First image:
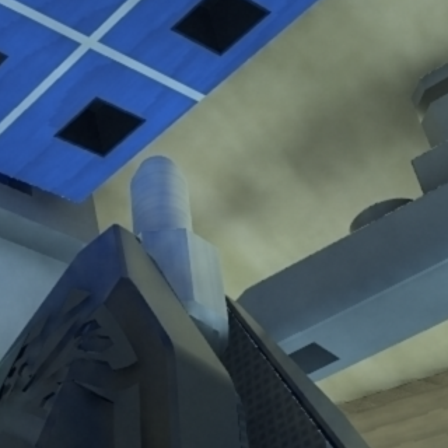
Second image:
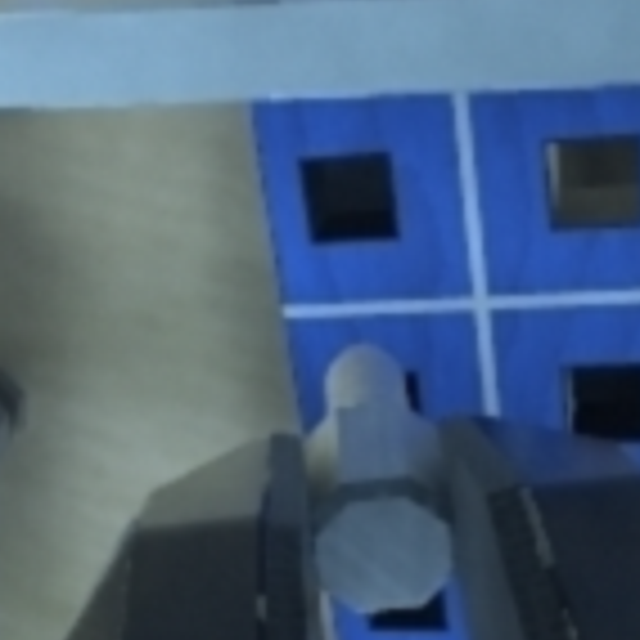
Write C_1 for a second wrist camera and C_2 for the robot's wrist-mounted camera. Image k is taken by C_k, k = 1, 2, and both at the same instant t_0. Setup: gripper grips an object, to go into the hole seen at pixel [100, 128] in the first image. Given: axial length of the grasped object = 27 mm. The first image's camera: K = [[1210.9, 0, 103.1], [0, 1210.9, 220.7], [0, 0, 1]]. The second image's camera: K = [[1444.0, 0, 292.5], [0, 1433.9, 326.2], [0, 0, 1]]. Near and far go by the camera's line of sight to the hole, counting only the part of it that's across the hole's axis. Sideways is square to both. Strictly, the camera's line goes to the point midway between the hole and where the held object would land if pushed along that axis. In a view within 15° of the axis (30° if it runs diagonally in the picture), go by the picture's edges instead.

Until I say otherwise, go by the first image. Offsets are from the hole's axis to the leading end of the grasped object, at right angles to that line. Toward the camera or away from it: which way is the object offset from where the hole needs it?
Toward
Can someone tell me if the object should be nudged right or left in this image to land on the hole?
It should be nudged left.
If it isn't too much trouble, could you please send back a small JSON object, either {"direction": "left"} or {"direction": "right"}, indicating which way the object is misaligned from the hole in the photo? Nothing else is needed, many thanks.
{"direction": "right"}
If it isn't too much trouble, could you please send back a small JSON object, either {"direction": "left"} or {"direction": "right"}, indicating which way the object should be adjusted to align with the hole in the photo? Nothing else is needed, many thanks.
{"direction": "left"}
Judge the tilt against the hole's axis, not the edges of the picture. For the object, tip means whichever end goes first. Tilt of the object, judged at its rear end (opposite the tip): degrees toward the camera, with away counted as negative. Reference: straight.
12°
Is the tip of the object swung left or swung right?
It's swung right.
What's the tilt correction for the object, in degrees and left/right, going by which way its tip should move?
5° left
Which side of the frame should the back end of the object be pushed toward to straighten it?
Right
